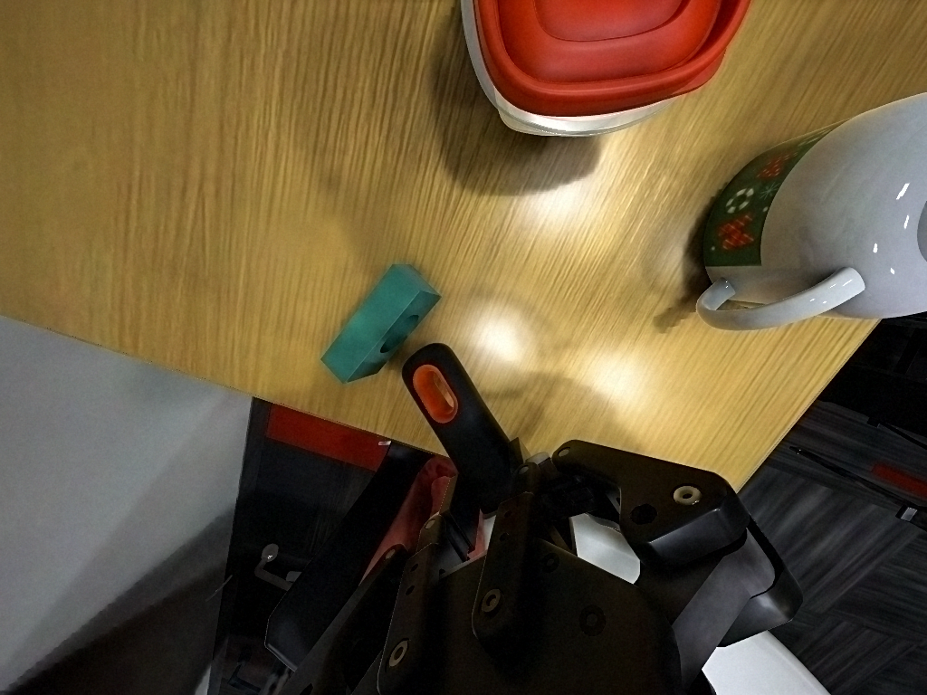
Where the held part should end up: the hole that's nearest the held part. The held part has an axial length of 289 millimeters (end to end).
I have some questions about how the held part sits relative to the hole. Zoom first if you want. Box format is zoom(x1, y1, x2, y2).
zoom(290, 260, 580, 550)
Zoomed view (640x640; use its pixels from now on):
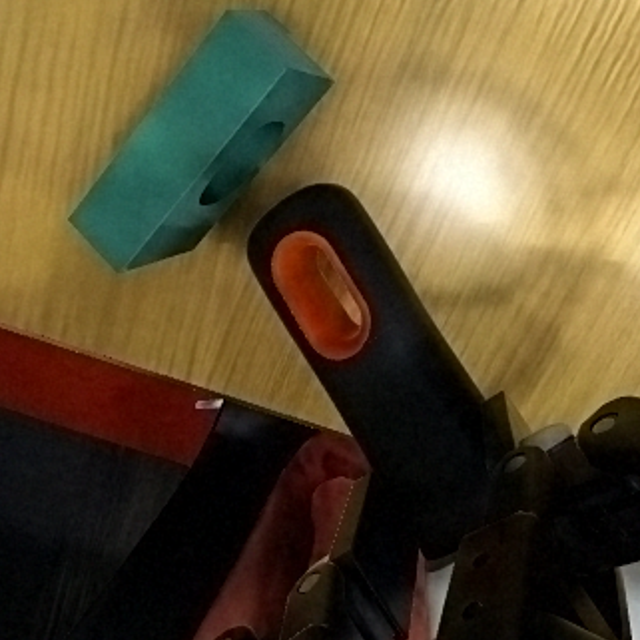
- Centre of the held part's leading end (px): [284, 202]
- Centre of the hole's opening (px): [242, 164]
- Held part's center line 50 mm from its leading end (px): [378, 347]
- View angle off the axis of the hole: 72°
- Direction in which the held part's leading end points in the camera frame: [-0.56, -0.82, 0.14]
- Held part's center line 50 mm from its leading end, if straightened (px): [405, 325]
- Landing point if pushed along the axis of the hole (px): [229, 147]
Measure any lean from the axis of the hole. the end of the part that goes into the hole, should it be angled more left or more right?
left
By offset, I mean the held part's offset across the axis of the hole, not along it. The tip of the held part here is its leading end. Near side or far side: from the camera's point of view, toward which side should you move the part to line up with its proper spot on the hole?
Far side
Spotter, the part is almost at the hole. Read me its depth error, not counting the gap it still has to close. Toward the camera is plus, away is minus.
+19.6 mm
